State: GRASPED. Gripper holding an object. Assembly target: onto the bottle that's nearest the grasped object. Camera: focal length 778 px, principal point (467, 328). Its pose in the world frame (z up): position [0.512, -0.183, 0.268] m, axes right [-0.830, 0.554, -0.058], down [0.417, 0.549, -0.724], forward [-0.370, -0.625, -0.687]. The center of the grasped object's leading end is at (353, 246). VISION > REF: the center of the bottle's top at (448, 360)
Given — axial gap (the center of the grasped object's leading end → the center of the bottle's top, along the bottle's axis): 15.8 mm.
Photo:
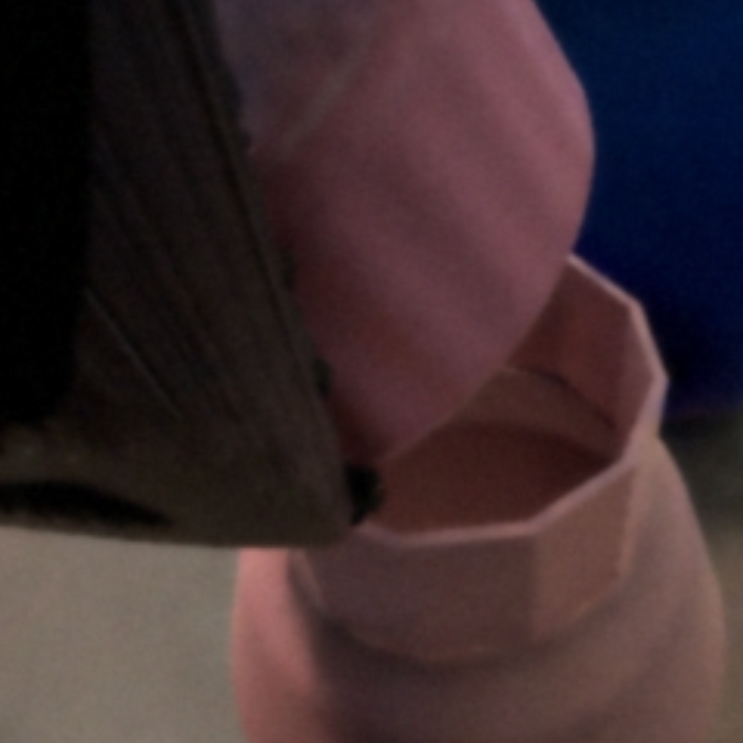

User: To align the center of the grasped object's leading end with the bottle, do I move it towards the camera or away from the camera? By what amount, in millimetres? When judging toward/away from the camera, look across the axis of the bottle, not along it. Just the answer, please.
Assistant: towards, 2 mm

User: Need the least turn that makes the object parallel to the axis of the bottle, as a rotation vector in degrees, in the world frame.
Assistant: [-6, -29, 0]

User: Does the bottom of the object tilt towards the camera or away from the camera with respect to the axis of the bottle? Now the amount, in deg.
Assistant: away, 7°

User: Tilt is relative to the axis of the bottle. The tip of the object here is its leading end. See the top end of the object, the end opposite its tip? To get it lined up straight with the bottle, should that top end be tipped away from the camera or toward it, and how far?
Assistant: Away from the camera, 7 degrees.

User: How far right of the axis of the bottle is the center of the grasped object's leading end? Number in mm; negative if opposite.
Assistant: -8

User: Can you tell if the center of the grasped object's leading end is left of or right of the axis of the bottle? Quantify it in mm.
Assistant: left, 8 mm

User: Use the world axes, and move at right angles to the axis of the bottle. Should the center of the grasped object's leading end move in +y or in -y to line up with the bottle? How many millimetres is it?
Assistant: +y, 6 mm

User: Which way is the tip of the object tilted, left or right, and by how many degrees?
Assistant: Right, 29 degrees

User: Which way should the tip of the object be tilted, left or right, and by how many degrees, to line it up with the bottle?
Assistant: Left, 29 degrees

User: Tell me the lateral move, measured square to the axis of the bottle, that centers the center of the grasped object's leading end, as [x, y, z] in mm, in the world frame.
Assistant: [-6.4, 5.5, 0.0]
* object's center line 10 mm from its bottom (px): (286, 185)
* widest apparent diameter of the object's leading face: 535 px
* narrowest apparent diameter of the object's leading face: 325 px
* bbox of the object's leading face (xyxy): [162, 48, 596, 499]
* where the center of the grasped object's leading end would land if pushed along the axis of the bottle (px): (375, 356)
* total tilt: 29°
